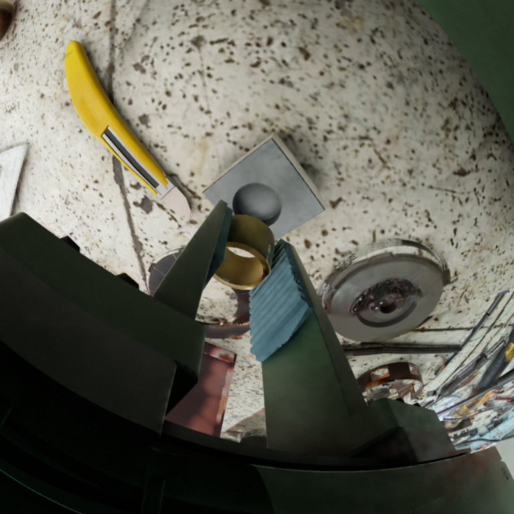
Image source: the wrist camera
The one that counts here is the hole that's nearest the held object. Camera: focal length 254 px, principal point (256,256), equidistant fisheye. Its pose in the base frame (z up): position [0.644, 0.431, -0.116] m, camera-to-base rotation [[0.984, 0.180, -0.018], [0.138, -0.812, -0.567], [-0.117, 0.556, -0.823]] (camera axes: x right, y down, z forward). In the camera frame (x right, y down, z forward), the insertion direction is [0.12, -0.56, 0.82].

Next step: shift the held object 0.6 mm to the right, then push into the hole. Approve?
Not yet. Tilt the held object's back end 9.9° toward the viewer, pivoting on its leading end. Then make that move, and guide it straight in.

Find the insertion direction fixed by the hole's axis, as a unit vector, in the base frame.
[0.00, 0.00, -1.00]

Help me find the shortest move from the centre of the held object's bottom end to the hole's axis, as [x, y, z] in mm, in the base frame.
[0.6, 0.3, 0.0]

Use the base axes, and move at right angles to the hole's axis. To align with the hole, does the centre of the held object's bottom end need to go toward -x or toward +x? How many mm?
+x, 0.6 mm

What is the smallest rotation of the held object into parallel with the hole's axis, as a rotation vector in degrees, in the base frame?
[-10, 2, 0]
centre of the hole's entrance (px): (256,206)
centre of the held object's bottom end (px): (245,239)
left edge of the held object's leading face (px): (216,230)
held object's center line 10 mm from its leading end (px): (240,255)
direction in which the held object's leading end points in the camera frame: [0.17, -0.68, 0.71]
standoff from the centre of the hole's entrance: 36.6 mm
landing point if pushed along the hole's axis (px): (255,206)
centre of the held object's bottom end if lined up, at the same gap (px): (246,239)
